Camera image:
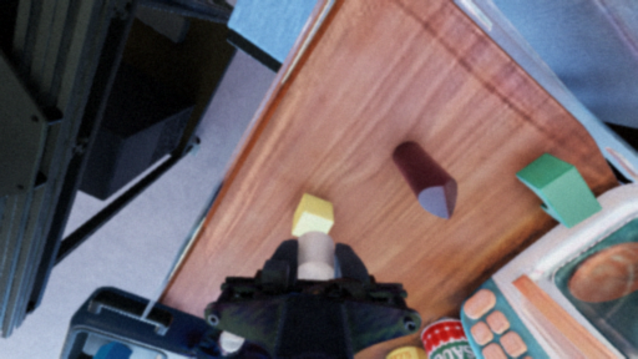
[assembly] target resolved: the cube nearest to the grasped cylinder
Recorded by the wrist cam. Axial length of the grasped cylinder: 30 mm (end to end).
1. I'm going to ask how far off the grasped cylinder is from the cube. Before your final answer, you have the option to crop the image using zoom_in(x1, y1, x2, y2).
zoom_in(250, 170, 380, 300)
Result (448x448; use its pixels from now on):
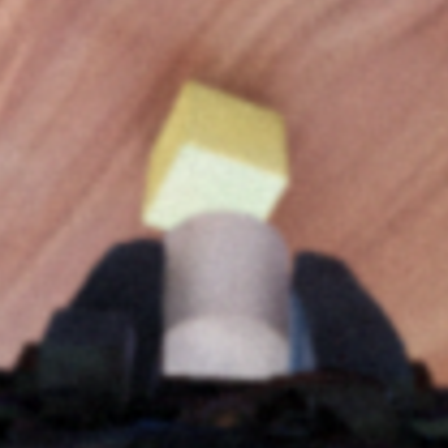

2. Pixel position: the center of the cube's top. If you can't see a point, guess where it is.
(214, 201)

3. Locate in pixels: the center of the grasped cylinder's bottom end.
(223, 259)

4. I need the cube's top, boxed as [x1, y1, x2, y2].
[139, 139, 291, 259]

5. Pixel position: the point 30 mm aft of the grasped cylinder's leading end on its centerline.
(221, 369)

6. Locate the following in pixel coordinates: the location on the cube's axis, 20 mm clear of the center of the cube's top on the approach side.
(213, 254)

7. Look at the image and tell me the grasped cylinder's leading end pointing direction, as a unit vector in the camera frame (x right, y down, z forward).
[0.00, -0.49, 0.87]

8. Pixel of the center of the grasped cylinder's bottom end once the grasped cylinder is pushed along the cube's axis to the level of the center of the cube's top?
(224, 172)

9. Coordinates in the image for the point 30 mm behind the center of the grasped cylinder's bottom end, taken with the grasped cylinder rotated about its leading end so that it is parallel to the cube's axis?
(221, 366)

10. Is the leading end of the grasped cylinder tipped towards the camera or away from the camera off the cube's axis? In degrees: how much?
Towards, 1°

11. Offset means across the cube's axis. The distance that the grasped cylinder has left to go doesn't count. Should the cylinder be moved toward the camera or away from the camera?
away from the camera

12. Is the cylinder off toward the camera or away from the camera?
toward the camera
